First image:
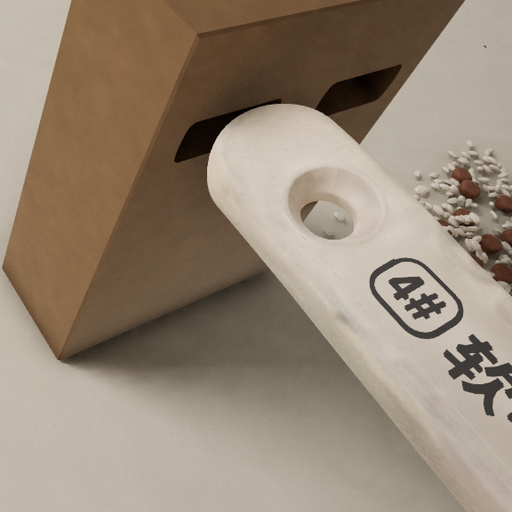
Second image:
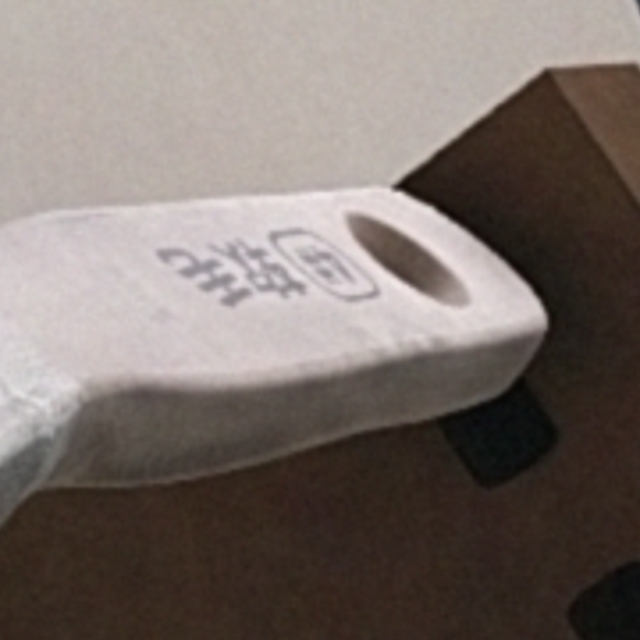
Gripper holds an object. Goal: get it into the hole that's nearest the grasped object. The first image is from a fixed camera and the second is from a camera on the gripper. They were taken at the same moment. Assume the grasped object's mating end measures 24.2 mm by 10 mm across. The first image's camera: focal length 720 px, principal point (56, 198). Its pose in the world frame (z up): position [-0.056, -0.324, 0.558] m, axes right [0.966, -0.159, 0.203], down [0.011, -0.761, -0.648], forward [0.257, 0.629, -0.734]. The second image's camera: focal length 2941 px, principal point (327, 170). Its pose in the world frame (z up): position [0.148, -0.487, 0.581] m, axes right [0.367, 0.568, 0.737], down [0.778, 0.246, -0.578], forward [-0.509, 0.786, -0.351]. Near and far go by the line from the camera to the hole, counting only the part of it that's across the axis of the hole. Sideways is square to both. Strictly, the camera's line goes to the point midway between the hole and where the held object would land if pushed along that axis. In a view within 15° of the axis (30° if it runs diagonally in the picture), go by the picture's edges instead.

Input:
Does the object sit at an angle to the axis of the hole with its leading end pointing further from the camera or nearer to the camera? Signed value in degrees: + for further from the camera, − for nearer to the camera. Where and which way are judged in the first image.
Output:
1
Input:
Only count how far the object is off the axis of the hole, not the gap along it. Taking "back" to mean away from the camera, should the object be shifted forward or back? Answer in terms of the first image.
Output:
back
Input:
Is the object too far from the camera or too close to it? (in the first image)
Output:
Too close to the camera, by 10 mm.
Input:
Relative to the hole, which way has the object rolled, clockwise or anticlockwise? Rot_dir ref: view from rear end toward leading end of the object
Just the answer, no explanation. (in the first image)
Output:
Anticlockwise
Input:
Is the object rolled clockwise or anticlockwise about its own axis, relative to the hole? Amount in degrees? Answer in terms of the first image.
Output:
Anticlockwise, 17°
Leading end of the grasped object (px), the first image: (238, 125)
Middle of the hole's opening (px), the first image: (228, 130)
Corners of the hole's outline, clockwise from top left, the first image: (189, 123), (285, 96), (262, 136), (170, 165)
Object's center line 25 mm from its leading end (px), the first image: (334, 227)
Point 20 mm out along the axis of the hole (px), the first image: (296, 204)
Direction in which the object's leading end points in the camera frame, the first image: [-0.49, -0.71, 0.51]
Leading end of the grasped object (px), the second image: (466, 285)
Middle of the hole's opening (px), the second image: (458, 370)
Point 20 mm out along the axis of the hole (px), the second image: (387, 393)
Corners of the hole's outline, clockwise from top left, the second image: (355, 300), (432, 242), (565, 441), (485, 498)
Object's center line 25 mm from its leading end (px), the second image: (373, 303)
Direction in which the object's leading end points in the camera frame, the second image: [0.40, -0.03, 0.92]
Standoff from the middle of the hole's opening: 0.005 m
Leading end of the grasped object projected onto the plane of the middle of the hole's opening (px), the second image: (483, 281)
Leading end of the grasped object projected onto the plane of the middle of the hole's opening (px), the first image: (221, 106)
